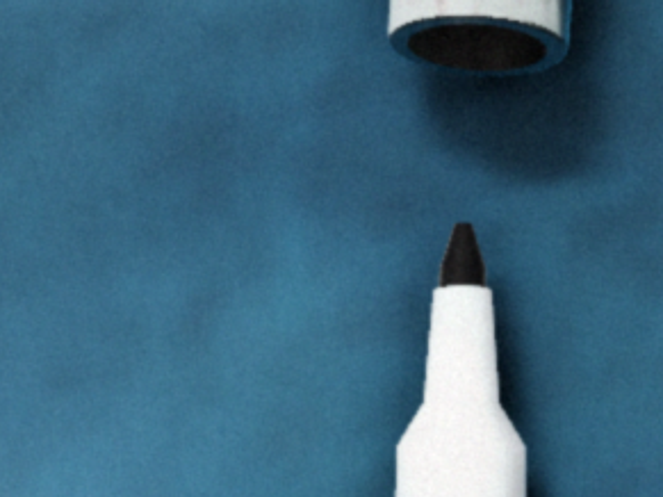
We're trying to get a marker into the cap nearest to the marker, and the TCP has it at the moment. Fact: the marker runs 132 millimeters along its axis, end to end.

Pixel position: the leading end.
(463, 224)
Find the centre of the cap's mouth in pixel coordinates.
(477, 48)
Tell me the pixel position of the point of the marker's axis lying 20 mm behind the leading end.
(460, 447)
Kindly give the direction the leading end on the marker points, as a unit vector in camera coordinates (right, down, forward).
[0.01, -1.00, -0.03]
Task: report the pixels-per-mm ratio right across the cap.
11.3
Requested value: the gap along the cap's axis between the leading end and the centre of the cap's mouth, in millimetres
15.0 mm
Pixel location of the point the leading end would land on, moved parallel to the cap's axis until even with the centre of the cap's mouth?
(475, 55)
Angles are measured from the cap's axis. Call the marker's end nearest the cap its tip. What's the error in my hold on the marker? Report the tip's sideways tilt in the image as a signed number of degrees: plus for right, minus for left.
-4°
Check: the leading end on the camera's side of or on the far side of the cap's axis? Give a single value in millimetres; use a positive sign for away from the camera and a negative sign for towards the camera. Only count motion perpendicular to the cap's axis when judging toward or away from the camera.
2.0
